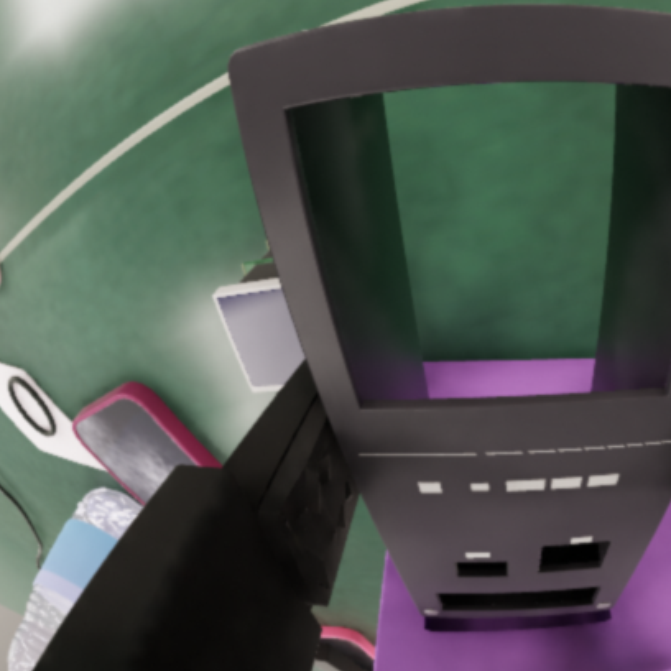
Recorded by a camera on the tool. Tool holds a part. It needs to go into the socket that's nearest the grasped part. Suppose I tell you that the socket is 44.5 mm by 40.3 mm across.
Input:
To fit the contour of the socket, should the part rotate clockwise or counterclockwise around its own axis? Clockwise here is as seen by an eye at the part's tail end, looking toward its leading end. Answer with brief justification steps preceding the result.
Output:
Across its leading end, its midline runs from (428,530) to (598,524)
Matched to the socket, that would run from (428,533) to (598,521)
So it's rolled about 2° clockwise
=> counterclockwise
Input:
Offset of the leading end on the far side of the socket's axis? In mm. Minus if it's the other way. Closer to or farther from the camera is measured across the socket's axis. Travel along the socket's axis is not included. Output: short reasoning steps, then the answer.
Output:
Leading end at (514,529), socket at (512,545)
Gap along the axis ≈ 6.1 mm
Pushed straight in, it lands at (512,543)
Its miss has a component of 1.8 px to the far side
Scale that way ≈ 3.46 px/mm
Offset = 1.8 / 3.46 = 0.5 mm
=> 0.5
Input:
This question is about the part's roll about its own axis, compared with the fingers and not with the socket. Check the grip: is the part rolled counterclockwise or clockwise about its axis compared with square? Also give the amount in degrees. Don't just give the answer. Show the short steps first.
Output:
Across its leading end, its midline runs from (428,530) to (598,524)
Square in the fingers, that would run from (428,531) to (598,523)
So it's rolled about 1° clockwise
=> 1° clockwise
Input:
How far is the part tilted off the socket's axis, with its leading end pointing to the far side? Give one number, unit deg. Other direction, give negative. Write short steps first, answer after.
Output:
Leading end at (514,529)
50 mm back along its center line: (514,365)
If it were straight, that would be at (531,350)
The difference has a component of 14.7 px to the near side
At about 3.78 px/mm, that's 14.7 / 3.78 = 3.9 mm
Its tail end leans asin(3.9 / 50) = 4° that way, so its leading end points to the far side
=> 4
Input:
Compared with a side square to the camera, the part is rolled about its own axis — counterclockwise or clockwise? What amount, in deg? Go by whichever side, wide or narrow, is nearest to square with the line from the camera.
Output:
3° counterclockwise
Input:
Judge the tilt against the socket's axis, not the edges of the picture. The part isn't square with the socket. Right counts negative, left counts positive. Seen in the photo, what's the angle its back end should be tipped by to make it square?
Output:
-3°
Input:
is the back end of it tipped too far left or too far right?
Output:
left
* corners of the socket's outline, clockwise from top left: (432,476), (579,471), (612,620), (424,631)
